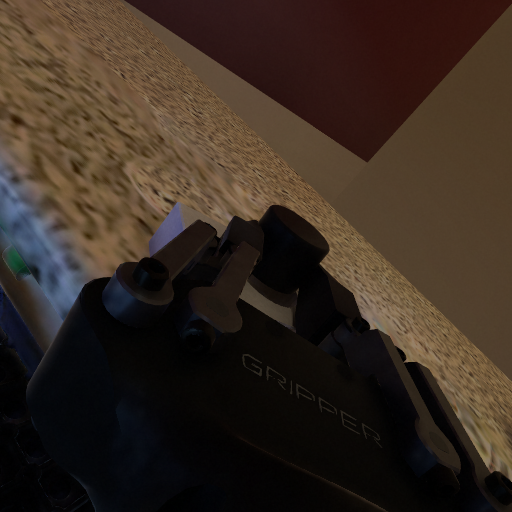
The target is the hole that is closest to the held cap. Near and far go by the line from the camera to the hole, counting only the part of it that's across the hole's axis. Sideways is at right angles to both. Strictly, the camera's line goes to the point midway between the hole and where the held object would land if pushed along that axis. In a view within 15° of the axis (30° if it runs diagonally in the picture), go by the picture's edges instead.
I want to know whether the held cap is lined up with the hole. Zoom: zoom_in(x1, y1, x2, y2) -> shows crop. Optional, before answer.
zoom_in(200, 170, 360, 330)
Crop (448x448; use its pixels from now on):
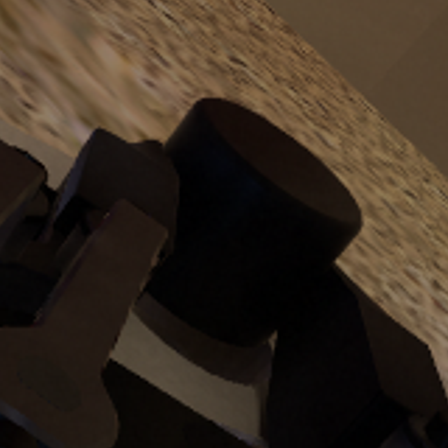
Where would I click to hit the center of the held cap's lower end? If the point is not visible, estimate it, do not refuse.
(190, 276)
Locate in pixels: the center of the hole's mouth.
(186, 297)
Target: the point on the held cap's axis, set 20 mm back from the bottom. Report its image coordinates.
(267, 178)
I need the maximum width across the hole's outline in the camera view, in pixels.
230 px
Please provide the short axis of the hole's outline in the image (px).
88 px
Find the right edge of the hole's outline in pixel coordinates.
(272, 375)
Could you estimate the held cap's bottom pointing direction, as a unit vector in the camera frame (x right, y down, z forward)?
[-0.56, 0.74, 0.37]
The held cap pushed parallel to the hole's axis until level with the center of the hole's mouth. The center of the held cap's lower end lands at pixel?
(181, 287)
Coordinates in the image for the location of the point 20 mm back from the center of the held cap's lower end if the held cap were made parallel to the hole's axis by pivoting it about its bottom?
(274, 184)
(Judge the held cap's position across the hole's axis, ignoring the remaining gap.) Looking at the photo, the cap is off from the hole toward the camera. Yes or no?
No
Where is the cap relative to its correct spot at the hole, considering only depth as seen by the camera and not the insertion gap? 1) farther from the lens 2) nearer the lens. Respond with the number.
1
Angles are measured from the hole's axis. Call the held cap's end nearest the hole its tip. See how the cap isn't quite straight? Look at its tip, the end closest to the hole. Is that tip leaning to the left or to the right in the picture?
Right
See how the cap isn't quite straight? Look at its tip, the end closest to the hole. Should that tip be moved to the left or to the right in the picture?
Left
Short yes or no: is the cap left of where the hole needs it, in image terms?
Yes
